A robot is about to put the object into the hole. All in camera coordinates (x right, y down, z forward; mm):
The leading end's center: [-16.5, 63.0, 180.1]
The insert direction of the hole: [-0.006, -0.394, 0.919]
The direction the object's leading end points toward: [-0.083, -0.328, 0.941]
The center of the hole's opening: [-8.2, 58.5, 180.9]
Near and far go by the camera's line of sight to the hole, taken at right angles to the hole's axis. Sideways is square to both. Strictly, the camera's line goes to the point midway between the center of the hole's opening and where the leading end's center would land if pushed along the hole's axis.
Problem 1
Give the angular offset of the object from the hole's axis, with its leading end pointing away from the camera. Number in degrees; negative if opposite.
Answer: 4
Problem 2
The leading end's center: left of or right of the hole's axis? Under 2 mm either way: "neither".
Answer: left
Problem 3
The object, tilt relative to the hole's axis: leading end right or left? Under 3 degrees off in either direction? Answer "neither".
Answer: left
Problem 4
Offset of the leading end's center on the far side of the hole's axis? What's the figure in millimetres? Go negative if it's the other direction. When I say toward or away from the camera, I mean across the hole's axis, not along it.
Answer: 4.5
